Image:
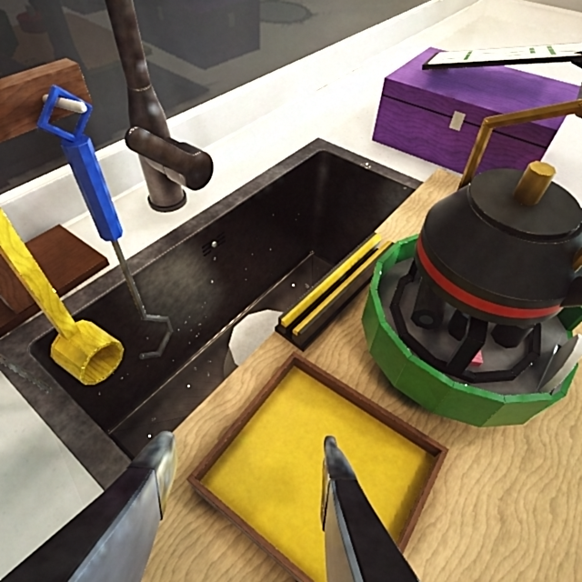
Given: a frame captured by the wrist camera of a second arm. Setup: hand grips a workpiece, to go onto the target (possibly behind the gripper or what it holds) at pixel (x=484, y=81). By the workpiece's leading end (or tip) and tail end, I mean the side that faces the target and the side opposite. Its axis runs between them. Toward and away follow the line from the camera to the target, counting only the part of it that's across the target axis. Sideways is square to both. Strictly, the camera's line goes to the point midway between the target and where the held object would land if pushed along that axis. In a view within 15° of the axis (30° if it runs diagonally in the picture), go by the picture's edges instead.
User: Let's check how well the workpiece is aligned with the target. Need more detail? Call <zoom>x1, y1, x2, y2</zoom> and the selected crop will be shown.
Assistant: <zoom>272, 0, 582, 310</zoom>
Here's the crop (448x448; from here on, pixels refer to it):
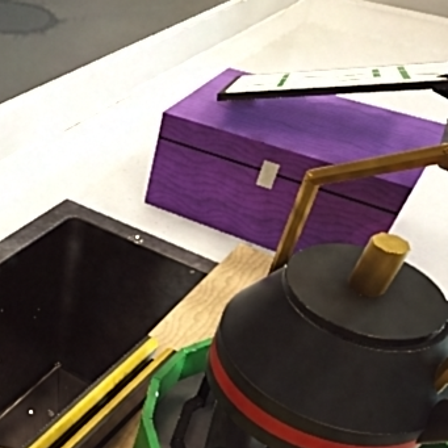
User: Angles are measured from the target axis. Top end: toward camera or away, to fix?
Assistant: toward
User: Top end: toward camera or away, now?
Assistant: away
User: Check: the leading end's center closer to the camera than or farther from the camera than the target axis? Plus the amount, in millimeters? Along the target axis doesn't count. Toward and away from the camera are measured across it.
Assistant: Can't tell exactly from this view: probably between 11.0 mm closer and 3.0 mm farther. A closer look or another angle would help.
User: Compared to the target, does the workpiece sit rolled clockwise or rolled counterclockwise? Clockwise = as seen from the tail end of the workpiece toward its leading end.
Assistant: Counterclockwise
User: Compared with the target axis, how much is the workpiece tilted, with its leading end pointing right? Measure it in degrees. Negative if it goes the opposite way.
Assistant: +13
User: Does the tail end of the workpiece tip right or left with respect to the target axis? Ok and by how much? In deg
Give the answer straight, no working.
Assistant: Left, 13°
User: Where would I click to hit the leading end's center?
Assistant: (339, 84)
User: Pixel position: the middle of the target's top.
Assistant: (306, 118)
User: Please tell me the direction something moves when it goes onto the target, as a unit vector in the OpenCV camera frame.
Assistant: [-0.03, 0.64, 0.76]
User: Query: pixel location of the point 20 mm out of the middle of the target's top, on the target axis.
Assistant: (315, 95)
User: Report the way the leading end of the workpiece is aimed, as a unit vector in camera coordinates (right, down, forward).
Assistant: [0.10, 0.81, 0.58]
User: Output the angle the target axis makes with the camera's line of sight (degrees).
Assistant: 71°
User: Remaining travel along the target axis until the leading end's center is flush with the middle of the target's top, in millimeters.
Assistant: 34.4 mm
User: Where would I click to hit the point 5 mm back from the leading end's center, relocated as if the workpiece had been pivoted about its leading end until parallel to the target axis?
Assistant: (342, 78)
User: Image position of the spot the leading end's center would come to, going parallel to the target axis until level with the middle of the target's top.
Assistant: (322, 125)
